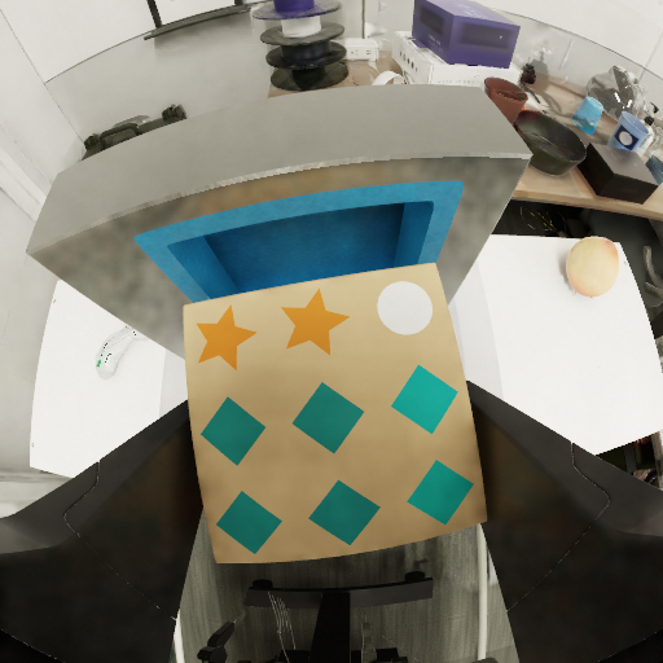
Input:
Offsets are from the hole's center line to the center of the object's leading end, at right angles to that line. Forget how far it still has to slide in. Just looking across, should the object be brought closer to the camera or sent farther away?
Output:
closer
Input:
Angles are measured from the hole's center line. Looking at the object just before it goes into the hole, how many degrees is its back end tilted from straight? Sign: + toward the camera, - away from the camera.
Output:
-5°
